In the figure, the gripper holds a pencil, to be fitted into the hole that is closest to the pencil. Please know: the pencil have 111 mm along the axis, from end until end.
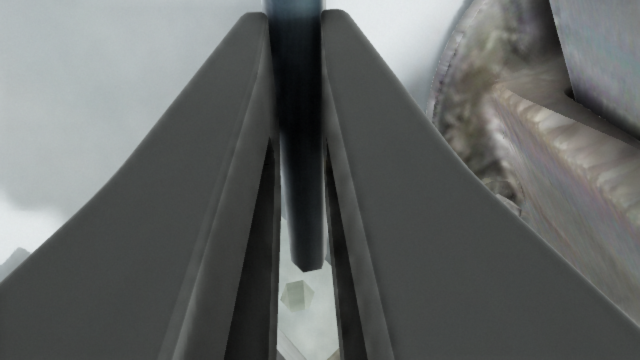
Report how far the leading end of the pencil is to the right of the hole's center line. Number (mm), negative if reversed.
3.2

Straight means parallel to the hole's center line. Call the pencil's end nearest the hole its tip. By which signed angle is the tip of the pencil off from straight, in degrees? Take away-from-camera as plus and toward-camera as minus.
-7°

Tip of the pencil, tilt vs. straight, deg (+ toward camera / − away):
7°

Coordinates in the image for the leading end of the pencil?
x=309, y=257

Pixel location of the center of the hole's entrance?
x=297, y=295

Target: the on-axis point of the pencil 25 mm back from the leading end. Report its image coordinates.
x=304, y=179

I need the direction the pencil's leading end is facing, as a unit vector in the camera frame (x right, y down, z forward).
[0.01, 0.66, 0.75]

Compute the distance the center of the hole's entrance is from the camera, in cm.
11.4 cm

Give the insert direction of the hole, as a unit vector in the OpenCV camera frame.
[-0.01, 0.57, 0.82]

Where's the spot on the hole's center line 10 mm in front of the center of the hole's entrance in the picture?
x=295, y=280

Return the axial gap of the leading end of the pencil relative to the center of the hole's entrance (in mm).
20.9

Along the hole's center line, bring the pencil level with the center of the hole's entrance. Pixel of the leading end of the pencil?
x=310, y=293

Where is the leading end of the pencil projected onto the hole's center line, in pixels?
x=293, y=260

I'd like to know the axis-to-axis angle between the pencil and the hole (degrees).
7
